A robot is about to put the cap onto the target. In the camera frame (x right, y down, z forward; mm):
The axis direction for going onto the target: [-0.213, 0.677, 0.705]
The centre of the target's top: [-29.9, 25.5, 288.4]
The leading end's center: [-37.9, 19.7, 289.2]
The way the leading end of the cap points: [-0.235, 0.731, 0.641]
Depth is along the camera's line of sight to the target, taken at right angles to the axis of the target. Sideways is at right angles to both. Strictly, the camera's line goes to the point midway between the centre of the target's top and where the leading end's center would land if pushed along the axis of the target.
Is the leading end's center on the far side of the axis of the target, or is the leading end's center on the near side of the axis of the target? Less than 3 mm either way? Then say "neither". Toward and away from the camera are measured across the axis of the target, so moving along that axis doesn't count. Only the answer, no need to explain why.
far side
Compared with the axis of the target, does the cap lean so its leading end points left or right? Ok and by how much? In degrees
left, 1°
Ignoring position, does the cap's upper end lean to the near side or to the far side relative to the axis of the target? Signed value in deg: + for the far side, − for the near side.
5
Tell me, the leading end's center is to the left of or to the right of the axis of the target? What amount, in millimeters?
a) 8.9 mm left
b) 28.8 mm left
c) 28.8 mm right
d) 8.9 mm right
a
